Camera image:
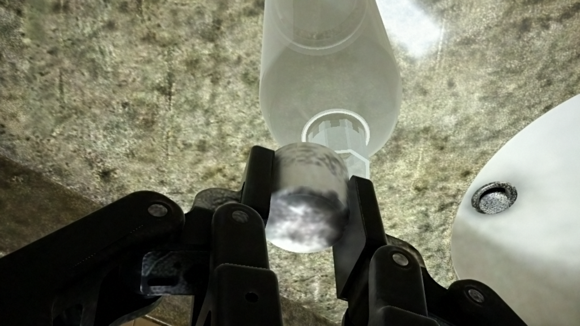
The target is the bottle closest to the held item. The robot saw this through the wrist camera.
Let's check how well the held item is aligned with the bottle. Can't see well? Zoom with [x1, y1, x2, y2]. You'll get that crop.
[180, 30, 390, 240]
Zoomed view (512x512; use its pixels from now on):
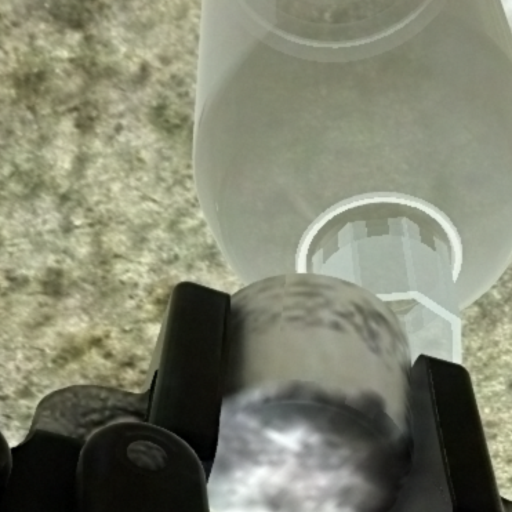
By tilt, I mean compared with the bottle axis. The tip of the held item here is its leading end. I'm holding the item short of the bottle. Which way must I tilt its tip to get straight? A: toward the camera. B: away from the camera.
A
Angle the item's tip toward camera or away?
toward
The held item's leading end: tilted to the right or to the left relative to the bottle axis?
right
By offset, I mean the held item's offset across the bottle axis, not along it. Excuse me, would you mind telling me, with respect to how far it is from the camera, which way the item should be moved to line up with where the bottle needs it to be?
Farther from the camera
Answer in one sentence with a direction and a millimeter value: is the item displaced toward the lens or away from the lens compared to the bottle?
It is displaced 14.1 mm toward the lens.
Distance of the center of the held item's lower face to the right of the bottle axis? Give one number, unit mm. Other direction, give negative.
-12.2
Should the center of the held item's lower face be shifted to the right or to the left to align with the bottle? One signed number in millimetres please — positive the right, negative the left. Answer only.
+12.2
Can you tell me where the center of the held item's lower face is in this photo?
(305, 358)
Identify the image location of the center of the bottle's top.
(390, 348)
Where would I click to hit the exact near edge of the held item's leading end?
(295, 273)
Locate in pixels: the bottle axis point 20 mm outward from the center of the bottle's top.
(402, 442)
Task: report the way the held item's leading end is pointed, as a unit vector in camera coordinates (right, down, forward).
[0.07, -0.61, 0.79]
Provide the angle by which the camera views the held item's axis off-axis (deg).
40°
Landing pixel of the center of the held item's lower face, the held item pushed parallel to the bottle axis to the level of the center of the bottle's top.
(302, 284)
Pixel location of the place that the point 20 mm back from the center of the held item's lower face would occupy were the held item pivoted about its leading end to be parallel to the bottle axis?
(311, 466)
